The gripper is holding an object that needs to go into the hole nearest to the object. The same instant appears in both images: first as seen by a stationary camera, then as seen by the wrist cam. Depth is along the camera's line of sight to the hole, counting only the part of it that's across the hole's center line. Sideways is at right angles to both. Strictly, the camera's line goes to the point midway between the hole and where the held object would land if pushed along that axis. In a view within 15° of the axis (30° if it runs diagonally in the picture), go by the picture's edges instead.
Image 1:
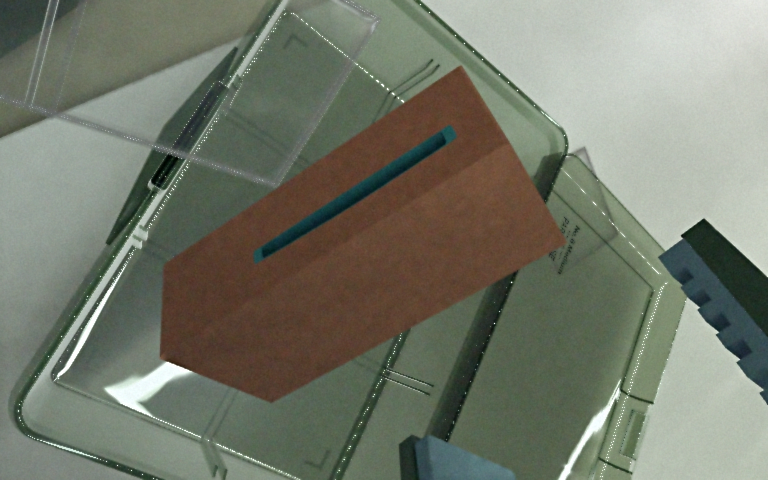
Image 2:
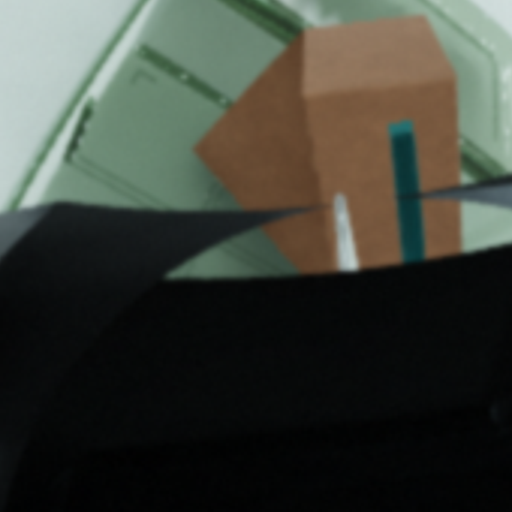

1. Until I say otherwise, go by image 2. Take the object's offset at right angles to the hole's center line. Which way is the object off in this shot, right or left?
It's off to the left.

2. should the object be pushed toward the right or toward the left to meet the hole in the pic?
toward the right

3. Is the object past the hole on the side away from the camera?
No

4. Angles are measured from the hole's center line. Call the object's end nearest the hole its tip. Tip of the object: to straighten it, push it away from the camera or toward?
Away

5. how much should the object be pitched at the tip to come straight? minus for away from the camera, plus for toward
-24°

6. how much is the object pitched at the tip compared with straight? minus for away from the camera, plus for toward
+24°
